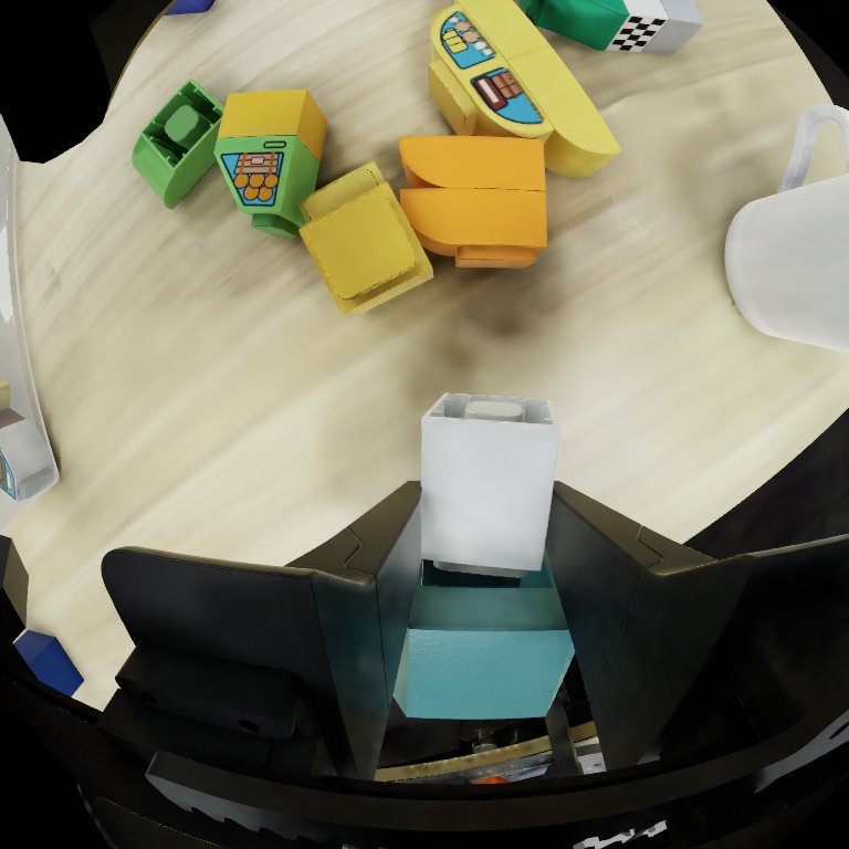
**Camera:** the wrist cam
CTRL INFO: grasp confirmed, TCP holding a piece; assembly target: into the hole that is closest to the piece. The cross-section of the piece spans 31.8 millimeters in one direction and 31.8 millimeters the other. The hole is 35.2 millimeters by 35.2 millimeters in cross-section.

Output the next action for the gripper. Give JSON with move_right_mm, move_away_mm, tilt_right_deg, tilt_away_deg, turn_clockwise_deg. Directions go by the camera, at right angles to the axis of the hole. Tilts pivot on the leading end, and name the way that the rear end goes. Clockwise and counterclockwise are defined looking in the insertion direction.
{"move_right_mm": -0.3, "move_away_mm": 0.2, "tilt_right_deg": 2, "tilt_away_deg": 0, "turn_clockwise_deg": -11}
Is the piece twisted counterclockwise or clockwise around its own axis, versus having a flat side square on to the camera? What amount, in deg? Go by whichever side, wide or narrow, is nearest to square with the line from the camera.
Clockwise, 3°
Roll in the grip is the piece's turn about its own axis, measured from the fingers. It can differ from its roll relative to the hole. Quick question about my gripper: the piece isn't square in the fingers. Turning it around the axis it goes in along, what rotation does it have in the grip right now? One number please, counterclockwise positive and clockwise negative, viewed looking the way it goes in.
-10°
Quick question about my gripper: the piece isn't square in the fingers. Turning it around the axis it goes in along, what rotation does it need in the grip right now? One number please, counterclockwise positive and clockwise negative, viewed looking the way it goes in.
10°
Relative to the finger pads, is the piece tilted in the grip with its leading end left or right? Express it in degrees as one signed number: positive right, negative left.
-1
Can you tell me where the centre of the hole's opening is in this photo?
(482, 552)
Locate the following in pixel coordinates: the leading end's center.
(484, 550)
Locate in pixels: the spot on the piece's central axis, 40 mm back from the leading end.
(493, 418)
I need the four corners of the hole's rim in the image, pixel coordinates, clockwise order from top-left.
(425, 522), (529, 525), (553, 587), (421, 585)
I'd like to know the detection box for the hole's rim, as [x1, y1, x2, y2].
[421, 522, 553, 587]
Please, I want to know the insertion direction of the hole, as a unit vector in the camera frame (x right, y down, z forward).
[-0.04, 0.96, 0.27]
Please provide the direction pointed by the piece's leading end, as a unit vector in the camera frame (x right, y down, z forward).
[-0.02, 0.97, 0.26]
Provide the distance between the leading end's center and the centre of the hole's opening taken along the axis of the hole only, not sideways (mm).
1 mm
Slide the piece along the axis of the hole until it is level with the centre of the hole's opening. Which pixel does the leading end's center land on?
(483, 553)
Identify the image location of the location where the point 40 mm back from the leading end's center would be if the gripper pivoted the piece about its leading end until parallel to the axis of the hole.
(498, 418)
